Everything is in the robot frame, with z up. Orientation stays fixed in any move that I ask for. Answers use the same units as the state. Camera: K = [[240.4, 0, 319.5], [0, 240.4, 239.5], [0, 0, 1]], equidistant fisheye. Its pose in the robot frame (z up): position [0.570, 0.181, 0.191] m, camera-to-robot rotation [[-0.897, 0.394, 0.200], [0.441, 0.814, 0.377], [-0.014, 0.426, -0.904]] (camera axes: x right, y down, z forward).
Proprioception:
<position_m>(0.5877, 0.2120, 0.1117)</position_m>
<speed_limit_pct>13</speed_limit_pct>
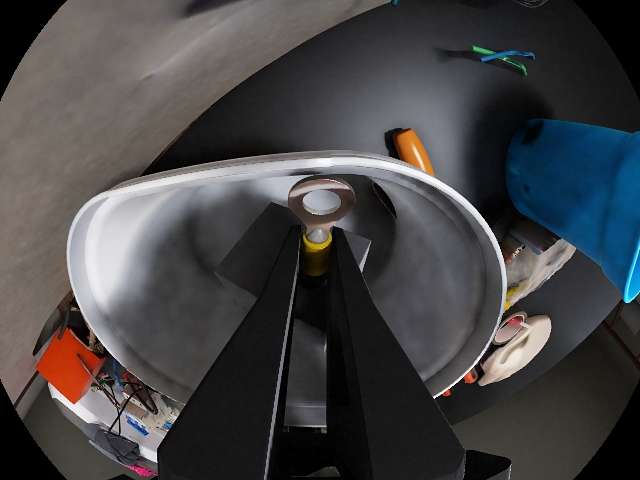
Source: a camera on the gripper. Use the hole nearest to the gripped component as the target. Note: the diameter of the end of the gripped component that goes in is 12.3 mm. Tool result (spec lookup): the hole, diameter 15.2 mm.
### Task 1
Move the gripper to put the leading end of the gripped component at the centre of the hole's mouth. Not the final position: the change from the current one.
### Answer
(0.0062, 0.0080, -0.0074)
